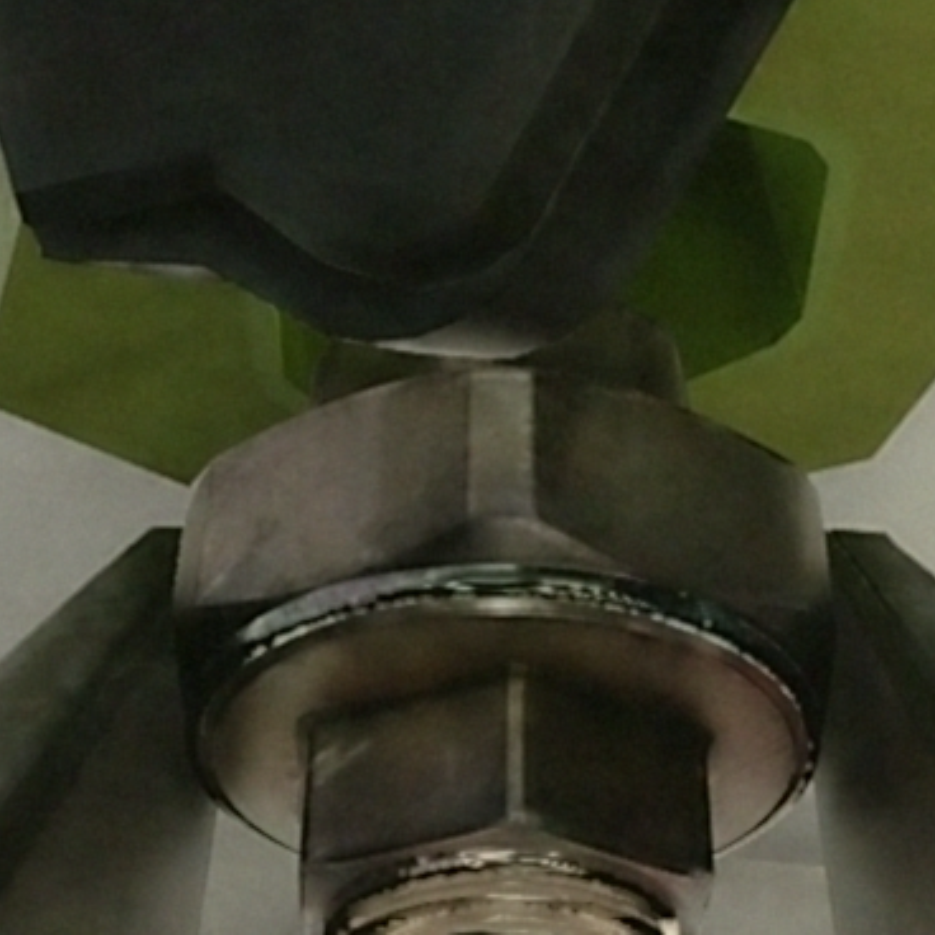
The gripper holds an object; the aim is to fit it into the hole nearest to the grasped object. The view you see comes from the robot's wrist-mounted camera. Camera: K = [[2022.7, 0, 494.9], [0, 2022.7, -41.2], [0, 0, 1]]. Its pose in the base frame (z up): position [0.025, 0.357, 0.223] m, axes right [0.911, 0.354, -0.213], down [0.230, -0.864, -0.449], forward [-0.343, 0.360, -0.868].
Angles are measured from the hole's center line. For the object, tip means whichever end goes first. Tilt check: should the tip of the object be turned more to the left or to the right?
left
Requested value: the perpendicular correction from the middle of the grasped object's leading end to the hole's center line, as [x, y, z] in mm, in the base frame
[3.7, 1.9, -1.4]
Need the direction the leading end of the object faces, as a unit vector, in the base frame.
[-0.40, 0.85, -0.35]
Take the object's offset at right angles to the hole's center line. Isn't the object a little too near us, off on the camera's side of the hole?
Yes
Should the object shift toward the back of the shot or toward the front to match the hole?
Toward the back
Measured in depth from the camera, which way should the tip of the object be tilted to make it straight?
Toward the camera
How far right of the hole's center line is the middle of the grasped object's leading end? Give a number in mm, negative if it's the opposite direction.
-4.3
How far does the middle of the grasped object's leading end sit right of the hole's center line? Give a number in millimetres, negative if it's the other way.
-4.3
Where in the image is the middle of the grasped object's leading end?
(505, 381)
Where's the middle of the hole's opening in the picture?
(546, 275)
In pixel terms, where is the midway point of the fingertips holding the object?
(504, 513)
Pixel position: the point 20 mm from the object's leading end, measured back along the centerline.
(503, 637)
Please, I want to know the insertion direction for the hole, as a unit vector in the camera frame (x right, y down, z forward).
[-0.13, -0.71, 0.69]
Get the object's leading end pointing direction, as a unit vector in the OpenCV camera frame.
[0.01, -0.67, 0.74]
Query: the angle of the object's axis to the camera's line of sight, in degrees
54
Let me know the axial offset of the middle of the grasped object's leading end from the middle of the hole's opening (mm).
8.9
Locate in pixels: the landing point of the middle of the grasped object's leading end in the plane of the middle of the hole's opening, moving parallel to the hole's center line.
(489, 279)
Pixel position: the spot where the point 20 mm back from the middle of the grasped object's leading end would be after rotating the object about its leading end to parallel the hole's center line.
(546, 645)
